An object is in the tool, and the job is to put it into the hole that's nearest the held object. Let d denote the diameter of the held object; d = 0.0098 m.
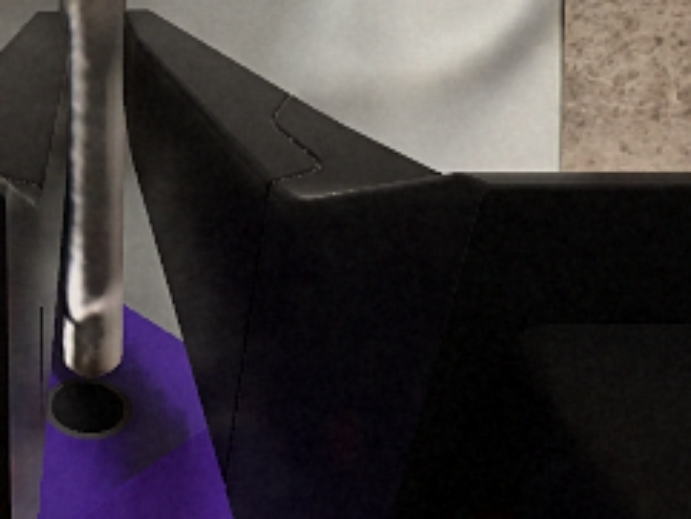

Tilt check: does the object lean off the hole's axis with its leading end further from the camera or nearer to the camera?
Further
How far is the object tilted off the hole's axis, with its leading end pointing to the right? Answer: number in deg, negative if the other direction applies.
-1.3
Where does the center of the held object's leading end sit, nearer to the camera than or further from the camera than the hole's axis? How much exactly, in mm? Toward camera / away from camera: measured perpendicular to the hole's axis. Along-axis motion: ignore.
Further, 6 mm
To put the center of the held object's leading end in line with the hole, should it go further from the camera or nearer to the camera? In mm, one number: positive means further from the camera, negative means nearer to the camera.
-6
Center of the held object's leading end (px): (89, 364)
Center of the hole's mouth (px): (87, 406)
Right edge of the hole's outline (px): (124, 408)
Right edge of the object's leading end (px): (118, 366)
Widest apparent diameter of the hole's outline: 73 px
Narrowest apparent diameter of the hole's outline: 50 px
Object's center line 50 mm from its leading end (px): (92, 51)
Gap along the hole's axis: 2 mm
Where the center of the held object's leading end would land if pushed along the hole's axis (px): (89, 379)
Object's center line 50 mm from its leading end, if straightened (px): (84, 49)
